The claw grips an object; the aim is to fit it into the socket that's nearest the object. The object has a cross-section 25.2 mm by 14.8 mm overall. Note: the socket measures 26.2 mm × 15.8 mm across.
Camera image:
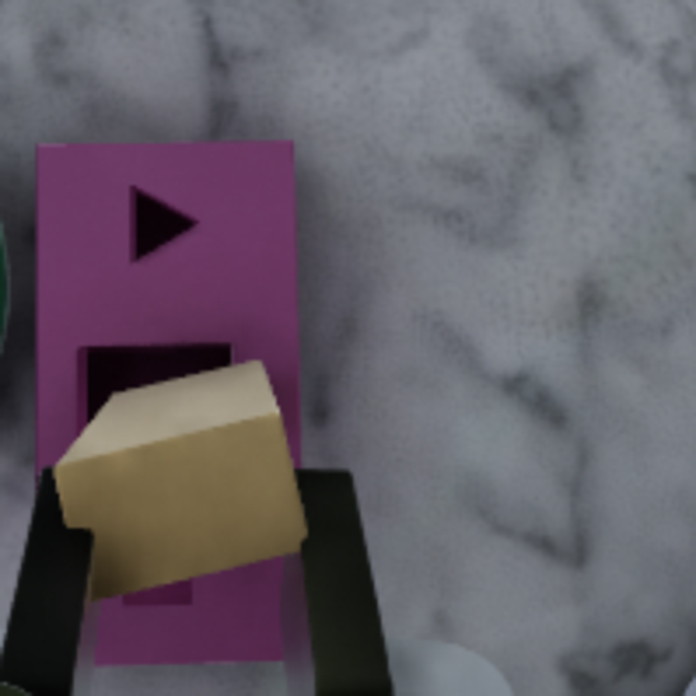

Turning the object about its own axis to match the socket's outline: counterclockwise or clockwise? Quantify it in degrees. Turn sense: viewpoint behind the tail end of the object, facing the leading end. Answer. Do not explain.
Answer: 12.0 deg clockwise

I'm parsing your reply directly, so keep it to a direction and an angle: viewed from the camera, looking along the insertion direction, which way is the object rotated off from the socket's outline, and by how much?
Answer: counterclockwise 12.0°

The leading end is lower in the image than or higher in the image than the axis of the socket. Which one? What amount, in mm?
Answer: 4 mm lower

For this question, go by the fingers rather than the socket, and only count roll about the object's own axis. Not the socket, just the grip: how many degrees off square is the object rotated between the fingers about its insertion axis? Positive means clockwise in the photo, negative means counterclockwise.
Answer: -15.3°

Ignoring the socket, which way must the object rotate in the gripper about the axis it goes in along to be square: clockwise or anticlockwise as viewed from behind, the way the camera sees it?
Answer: clockwise

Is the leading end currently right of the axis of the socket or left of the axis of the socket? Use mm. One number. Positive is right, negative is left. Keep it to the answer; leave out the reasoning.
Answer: 7
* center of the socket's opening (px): (155, 393)
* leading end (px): (196, 421)
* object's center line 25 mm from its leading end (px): (192, 442)
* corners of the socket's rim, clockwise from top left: (75, 346), (233, 343), (235, 440), (76, 444)
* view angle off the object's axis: 7.1 deg
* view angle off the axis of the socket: 5.8 deg
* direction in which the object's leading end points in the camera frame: [-0.02, 0.13, 0.99]
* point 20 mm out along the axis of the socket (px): (150, 406)
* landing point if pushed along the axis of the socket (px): (196, 419)
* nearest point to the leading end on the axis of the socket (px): (154, 394)
